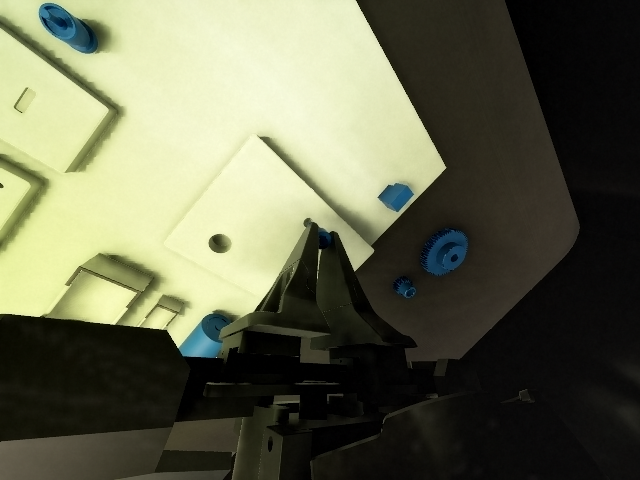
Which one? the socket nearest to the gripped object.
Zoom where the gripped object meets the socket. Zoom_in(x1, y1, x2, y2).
zoom_in(260, 160, 360, 260)
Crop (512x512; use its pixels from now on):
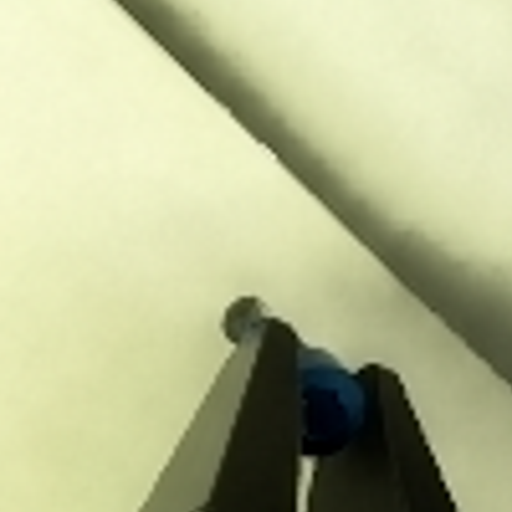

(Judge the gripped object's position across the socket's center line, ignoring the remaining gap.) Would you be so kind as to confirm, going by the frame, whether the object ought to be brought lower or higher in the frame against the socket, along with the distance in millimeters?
Lower, 4 mm
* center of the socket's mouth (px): (249, 322)
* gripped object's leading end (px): (267, 342)
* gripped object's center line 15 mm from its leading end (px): (292, 377)
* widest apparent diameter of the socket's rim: 53 px
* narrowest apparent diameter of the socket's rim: 49 px
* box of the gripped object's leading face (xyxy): [240, 315, 294, 368]
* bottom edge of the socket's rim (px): (250, 347)
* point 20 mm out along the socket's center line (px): (280, 363)
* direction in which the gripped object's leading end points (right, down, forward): [-0.26, -0.38, 0.89]
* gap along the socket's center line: 20 mm
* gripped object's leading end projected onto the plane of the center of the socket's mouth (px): (237, 302)
